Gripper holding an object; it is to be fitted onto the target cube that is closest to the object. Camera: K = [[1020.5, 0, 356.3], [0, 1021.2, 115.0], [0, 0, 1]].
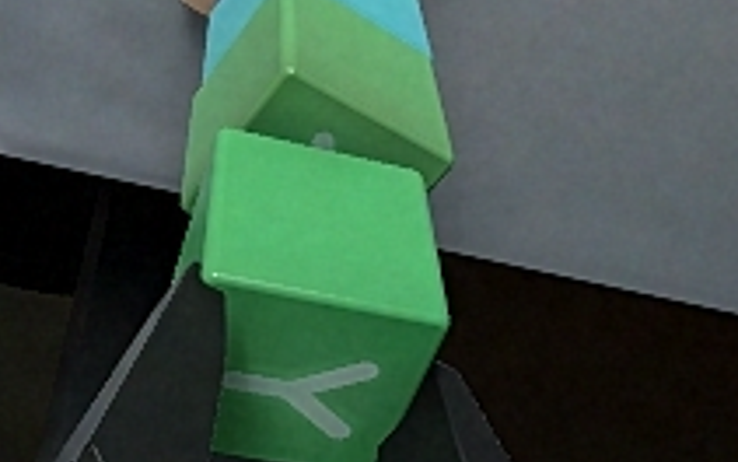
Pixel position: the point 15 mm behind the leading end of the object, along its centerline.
[295, 302]

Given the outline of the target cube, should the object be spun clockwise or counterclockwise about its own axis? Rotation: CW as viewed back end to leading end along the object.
clockwise

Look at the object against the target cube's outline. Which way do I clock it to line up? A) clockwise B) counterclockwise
A

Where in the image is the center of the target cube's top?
[317, 187]

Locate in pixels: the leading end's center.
[295, 227]

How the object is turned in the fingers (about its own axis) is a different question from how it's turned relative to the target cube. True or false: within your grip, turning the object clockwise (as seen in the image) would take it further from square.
False

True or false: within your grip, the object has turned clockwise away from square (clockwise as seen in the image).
False

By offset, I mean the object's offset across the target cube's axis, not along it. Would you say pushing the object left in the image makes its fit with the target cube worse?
Yes

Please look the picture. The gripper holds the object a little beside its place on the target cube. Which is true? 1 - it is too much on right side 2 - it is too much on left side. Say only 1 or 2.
2

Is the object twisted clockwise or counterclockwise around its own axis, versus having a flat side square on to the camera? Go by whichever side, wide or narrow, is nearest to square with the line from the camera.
clockwise

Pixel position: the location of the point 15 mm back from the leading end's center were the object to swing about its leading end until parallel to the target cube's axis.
[296, 302]

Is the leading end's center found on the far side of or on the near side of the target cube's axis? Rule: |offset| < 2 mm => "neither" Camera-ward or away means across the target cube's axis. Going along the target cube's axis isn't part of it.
far side

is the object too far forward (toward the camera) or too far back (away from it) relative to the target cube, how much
too far back, 4.6 mm

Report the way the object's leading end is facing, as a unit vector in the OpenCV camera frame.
[-0.06, -0.55, 0.83]
